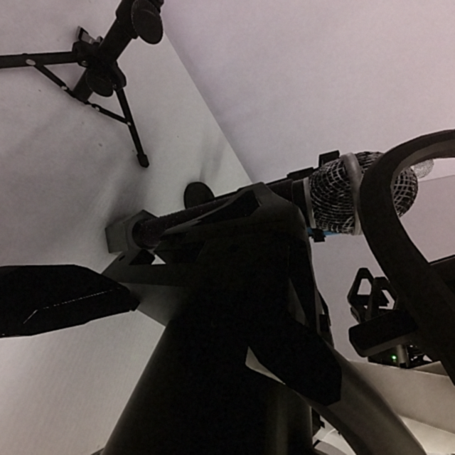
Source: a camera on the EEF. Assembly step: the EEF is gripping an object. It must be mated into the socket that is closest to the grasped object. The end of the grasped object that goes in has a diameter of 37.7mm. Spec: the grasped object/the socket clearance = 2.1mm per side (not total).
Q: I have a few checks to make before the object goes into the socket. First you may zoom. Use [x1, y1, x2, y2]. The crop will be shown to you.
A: [90, 170, 190, 270]
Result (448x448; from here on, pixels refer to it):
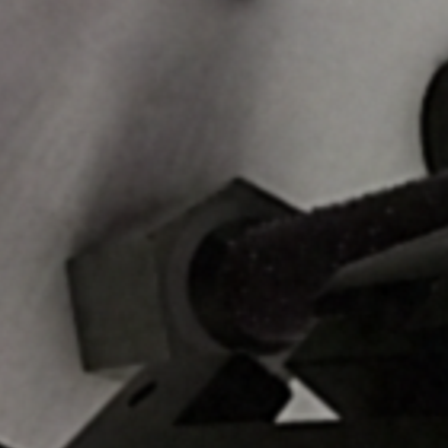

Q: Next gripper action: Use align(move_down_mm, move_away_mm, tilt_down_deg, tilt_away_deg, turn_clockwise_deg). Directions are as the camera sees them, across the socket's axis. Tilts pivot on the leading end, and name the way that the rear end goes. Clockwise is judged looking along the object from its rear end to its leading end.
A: align(0.0, -3.3, -1, 1, 0)

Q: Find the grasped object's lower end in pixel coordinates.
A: [275, 282]

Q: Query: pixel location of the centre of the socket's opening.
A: [260, 286]

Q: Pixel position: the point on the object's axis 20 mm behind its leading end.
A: [318, 274]

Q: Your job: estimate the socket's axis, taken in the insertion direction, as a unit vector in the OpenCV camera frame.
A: [-0.85, 0.14, 0.50]

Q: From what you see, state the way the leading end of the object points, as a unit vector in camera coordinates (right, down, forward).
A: [-0.85, 0.13, 0.51]

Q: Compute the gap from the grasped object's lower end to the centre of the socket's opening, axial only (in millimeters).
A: 2.6 mm

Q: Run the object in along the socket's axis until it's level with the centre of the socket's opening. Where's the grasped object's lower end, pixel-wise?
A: [270, 284]

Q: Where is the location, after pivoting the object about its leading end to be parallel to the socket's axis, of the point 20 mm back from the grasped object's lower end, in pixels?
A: [319, 274]
